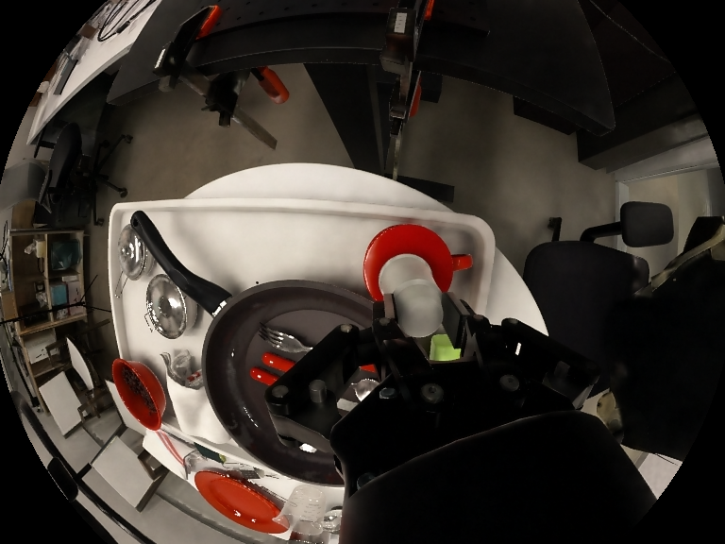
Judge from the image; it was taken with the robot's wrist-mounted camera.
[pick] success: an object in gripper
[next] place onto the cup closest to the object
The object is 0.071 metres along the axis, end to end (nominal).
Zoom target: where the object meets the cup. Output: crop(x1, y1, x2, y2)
crop(300, 180, 490, 370)
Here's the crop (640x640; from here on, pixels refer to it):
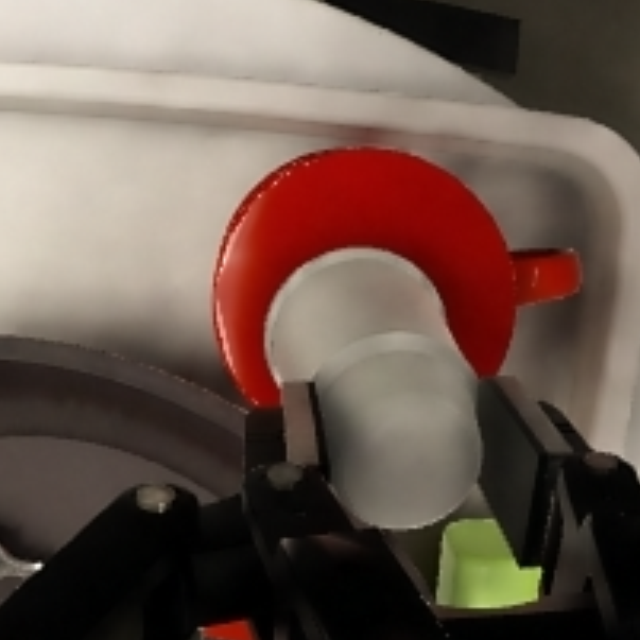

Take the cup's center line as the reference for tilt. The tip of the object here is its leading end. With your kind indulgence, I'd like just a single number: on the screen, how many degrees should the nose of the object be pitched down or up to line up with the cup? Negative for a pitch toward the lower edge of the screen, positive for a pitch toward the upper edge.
-12.3°

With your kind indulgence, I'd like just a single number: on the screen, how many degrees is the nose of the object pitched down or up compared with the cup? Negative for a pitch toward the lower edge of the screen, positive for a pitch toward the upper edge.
+12.3°

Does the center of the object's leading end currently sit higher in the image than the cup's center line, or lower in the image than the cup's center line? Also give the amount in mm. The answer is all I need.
Lower, 7.6 mm

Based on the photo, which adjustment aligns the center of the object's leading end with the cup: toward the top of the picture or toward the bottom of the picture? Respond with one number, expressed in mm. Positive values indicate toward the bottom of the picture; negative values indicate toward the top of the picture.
-7.6

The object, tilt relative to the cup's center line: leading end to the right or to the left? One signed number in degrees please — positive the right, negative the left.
-5.0

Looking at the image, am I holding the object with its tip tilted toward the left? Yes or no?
Yes

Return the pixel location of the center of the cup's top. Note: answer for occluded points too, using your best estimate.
x=366, y=303

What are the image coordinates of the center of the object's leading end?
x=355, y=335

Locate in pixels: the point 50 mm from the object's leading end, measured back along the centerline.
x=391, y=422

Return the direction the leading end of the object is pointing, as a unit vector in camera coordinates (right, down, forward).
[0.01, -0.31, 0.95]

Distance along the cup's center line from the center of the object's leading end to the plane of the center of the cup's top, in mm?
Can't tell exactly from nearly end-on: roughly 0 to 10 mm. A look from the side would settle it.

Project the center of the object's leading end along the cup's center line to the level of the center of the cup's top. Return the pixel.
x=354, y=332

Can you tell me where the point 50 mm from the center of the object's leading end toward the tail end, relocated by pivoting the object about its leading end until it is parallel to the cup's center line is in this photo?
x=372, y=370
